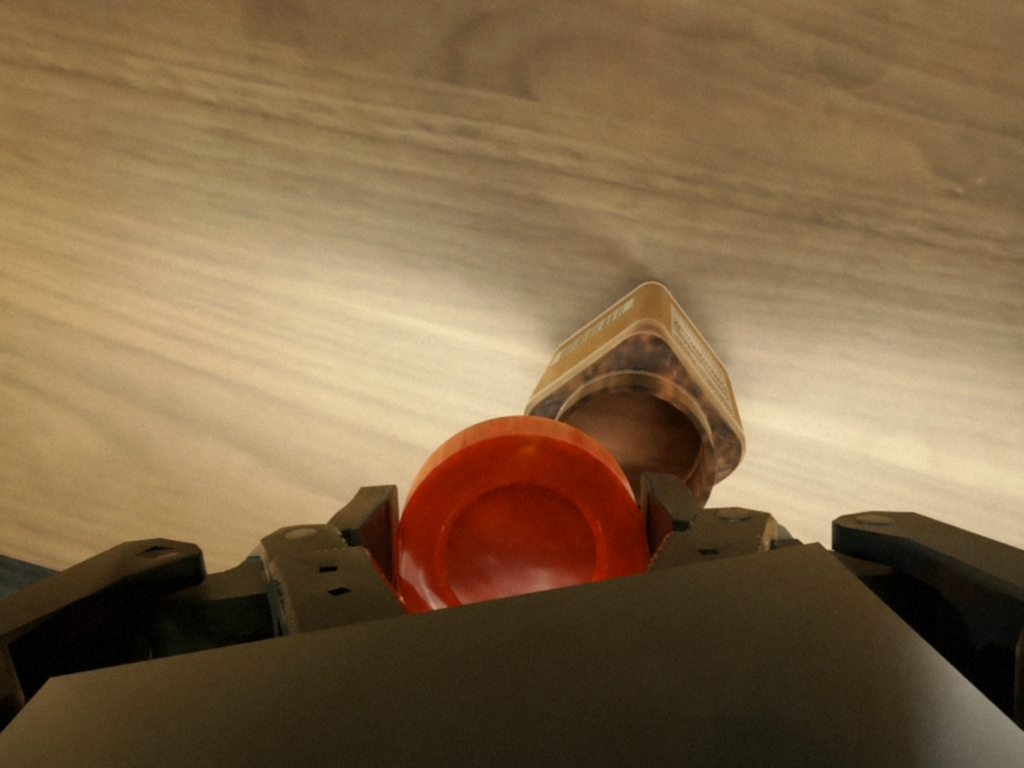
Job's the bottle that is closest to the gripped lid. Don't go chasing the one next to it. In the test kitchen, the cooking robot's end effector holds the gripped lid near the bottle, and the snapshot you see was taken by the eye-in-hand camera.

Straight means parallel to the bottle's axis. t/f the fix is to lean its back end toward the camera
false
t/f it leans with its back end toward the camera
true
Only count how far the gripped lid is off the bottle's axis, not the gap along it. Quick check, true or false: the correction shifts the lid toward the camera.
True
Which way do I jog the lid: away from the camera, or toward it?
toward
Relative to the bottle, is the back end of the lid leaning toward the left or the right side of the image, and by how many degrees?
Toward the right side, 8.0 degrees
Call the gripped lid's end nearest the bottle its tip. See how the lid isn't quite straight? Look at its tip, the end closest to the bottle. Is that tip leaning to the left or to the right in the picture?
Left
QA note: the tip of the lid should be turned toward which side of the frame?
Right
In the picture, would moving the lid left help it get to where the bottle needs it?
No
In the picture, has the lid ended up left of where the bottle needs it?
Yes
